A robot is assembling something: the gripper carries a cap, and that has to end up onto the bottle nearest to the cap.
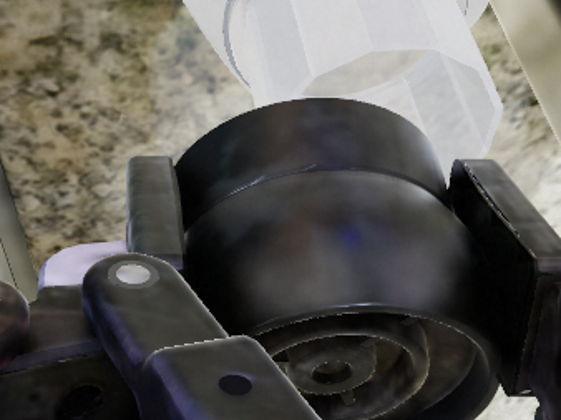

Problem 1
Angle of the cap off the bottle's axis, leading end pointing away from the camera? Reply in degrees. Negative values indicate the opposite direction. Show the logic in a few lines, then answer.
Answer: If it were straight, the cap would be seen about 48° from end-on
It's seen about 50° from end-on
Its rear end leans 50 - 48 = 2° further from the camera, so its leading end points nearer to the camera
Answer: -2
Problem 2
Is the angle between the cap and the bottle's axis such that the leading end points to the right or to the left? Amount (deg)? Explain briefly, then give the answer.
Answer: Leading end at (300, 197)
30 mm back along its center line: (327, 346)
If it were straight, that would be at (333, 341)
The difference has a component of 8.0 px to the left
At about 6.68 px/mm, that's 8.0 / 6.68 = 1.2 mm
Its rear end leans asin(1.2 / 30) = 2° that way, so its leading end points to the right
Answer: Right, 2°
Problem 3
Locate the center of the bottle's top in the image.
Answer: (382, 134)
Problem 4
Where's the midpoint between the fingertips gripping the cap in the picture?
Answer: (307, 200)
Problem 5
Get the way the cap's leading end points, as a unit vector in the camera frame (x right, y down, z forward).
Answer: [-0.05, -0.76, 0.65]
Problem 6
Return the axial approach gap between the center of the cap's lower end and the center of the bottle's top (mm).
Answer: 10.2 mm
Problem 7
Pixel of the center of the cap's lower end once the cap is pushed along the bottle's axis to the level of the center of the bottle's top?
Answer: (290, 155)
